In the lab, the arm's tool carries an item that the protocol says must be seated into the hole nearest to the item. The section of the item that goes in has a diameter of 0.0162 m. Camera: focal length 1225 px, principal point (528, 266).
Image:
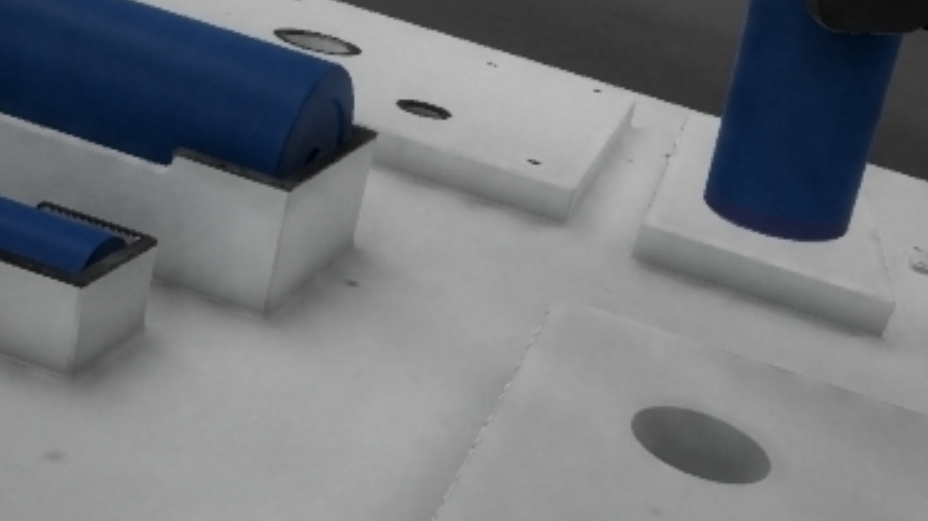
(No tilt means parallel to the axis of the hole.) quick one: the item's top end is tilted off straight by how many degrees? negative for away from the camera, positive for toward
+2°

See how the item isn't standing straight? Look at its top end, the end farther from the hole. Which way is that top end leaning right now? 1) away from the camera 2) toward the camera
2

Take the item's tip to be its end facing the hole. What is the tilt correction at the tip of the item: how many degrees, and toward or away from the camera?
2° toward the camera

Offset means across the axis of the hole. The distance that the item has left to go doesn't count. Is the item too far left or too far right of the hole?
left

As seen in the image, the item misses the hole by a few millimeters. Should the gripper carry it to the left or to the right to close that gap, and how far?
To the right, 0.9 mm

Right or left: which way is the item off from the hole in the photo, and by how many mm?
Left, 0.9 mm

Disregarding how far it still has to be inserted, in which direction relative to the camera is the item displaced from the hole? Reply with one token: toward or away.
away

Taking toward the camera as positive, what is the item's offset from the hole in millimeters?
-1.4 mm

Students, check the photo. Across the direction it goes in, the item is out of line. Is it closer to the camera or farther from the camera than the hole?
Farther

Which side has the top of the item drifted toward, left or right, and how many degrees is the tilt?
Left, 4°
